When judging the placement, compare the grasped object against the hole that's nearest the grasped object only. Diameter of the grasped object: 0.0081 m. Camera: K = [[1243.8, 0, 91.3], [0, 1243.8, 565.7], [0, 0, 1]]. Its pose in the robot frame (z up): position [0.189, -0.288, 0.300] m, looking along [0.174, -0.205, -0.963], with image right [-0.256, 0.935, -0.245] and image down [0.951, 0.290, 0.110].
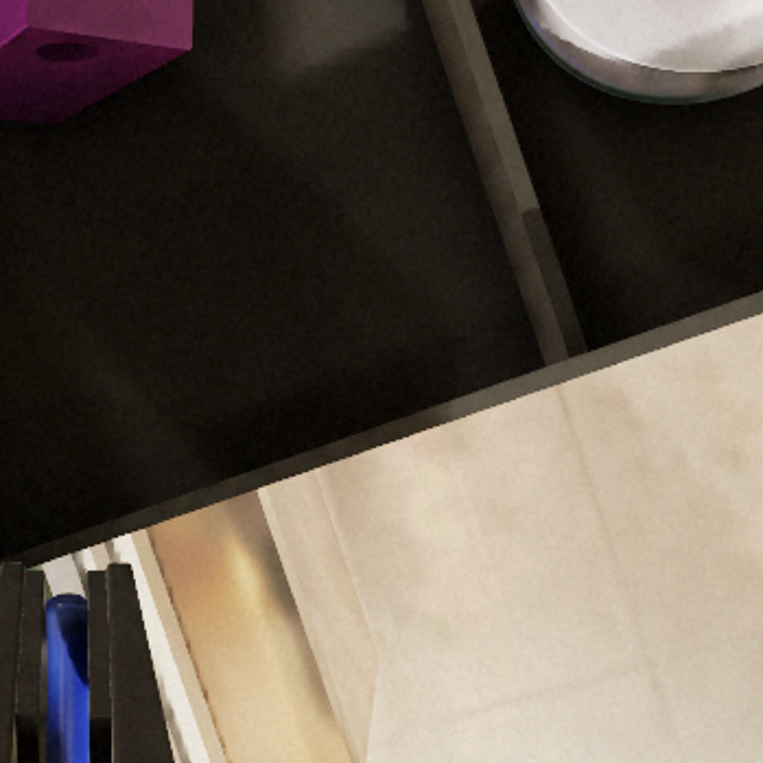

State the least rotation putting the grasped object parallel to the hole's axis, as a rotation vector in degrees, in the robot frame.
[1, -2, 1]
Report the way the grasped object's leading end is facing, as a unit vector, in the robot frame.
[-0.97, -0.24, 0.04]
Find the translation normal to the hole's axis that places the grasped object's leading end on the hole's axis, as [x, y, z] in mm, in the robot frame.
[0.3, -1.1, -2.9]
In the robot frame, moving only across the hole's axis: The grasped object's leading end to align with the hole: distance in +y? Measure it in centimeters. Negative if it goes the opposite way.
-0.11
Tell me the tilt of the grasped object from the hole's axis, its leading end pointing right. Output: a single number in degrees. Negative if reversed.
1
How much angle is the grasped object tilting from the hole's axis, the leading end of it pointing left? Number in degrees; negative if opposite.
-1
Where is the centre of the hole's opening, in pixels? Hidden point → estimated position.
(67, 52)
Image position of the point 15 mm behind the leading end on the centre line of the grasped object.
(67, 682)
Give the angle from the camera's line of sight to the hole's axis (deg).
74°
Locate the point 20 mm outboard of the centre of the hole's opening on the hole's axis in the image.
(67, 179)
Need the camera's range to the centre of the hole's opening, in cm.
21.8 cm
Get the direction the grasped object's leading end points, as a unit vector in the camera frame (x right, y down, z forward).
[0.02, -0.99, -0.16]
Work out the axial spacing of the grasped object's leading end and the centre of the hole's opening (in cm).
8.84 cm
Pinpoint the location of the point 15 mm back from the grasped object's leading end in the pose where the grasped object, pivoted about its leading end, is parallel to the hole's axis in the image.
(68, 683)
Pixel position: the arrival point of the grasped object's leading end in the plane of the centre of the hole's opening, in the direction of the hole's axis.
(69, 46)
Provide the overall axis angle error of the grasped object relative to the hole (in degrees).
3°
